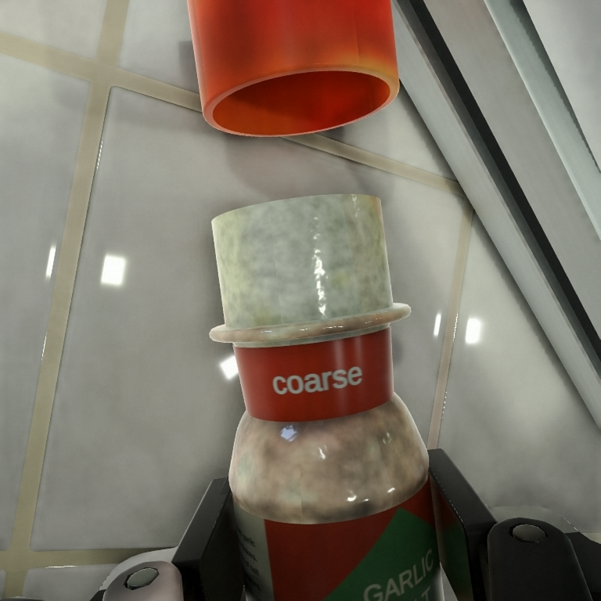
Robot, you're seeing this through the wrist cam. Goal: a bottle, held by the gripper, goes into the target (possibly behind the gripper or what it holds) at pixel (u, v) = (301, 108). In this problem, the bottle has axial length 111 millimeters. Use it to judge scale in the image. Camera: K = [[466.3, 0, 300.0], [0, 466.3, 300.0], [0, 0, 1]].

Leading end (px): (296, 213)
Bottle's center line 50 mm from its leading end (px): (323, 432)
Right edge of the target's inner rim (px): (389, 96)
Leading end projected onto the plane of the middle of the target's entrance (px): (283, 111)
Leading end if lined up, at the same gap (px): (313, 211)
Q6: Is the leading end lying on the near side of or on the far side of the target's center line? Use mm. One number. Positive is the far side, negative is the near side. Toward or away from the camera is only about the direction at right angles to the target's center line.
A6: 0
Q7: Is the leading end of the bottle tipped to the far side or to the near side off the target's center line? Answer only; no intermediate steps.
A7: Far side
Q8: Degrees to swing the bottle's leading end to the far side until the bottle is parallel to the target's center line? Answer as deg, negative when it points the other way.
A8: -3.0
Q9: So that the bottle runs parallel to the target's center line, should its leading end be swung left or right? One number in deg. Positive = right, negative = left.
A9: 0.1
